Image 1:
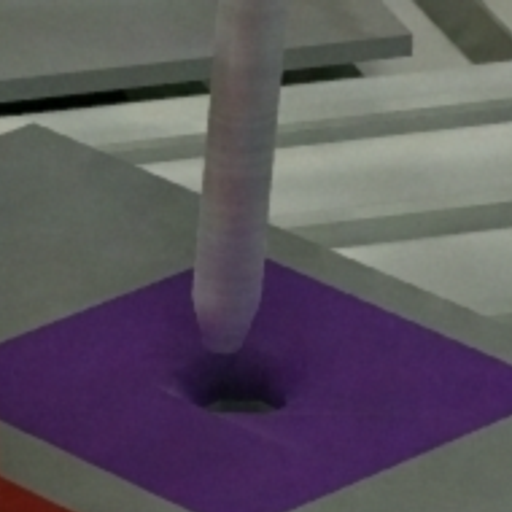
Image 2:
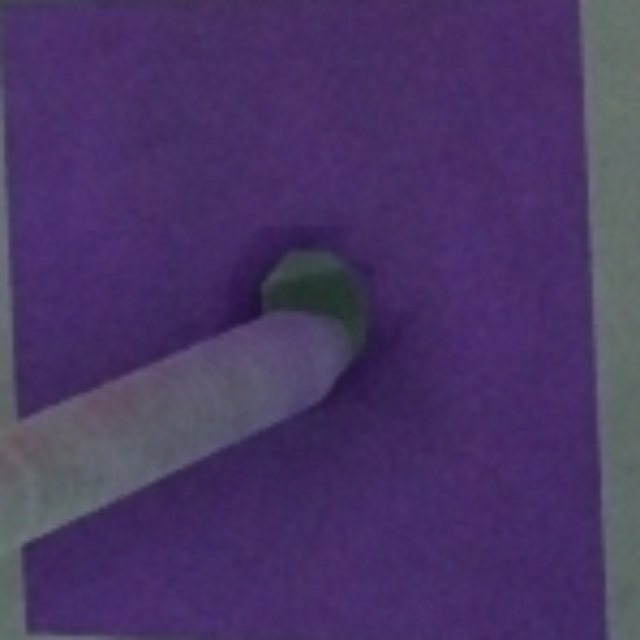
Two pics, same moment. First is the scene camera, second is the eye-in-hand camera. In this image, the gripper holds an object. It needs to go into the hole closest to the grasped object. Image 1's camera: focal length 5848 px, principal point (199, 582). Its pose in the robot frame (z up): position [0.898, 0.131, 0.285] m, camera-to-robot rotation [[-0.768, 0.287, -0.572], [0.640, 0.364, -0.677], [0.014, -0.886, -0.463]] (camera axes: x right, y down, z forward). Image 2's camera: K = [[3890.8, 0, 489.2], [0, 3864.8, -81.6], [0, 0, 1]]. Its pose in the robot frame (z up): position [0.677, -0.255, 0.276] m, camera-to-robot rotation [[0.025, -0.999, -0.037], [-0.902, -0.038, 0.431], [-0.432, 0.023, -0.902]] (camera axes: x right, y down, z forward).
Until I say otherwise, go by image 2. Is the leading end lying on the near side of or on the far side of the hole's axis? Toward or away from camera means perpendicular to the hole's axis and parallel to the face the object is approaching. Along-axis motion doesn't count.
near side

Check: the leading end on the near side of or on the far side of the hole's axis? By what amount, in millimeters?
2.6 mm to the near side

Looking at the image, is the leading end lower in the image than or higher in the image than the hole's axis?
lower

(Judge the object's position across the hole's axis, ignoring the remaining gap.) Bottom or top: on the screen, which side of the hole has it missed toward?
bottom
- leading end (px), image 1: (221, 348)
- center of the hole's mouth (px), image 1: (240, 383)
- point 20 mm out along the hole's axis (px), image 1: (245, 130)
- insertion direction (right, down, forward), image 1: [-0.01, 0.89, 0.46]
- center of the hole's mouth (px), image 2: (292, 320)
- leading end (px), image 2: (329, 341)
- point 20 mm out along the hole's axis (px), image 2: (88, 369)
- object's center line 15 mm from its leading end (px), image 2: (181, 409)
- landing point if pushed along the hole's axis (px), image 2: (343, 338)
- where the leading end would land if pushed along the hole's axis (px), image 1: (221, 367)

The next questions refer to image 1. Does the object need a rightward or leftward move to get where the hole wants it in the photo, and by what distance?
Rightward, 1.4 mm

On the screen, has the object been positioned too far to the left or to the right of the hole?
It has been positioned too far to the left.
